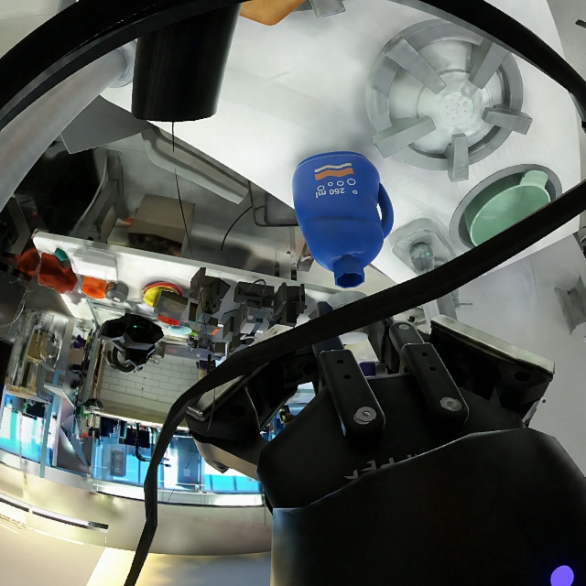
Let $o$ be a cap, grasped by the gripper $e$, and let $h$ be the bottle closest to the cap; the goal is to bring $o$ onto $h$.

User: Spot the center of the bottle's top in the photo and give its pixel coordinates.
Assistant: x=349, y=280
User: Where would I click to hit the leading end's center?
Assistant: x=347, y=300
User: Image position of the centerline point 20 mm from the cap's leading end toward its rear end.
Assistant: x=351, y=332
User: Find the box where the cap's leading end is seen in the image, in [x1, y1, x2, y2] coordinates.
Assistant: [326, 289, 368, 310]
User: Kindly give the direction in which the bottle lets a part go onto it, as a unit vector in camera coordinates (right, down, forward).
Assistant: [-0.02, -0.87, 0.50]
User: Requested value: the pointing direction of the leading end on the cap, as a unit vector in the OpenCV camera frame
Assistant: [-0.02, -0.87, 0.49]
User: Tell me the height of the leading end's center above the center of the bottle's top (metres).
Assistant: 0.0161 m
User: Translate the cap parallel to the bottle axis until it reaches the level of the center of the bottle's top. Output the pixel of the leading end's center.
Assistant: x=344, y=277
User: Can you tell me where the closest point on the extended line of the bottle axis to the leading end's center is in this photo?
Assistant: x=353, y=303
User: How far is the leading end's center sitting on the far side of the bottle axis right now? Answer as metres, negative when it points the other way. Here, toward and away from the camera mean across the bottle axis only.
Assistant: -0.0043
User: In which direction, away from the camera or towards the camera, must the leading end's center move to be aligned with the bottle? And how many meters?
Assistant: away, 0.0043 m
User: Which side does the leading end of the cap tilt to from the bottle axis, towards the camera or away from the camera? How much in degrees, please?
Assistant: 0°
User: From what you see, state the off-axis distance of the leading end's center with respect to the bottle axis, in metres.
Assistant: 0.0052 m
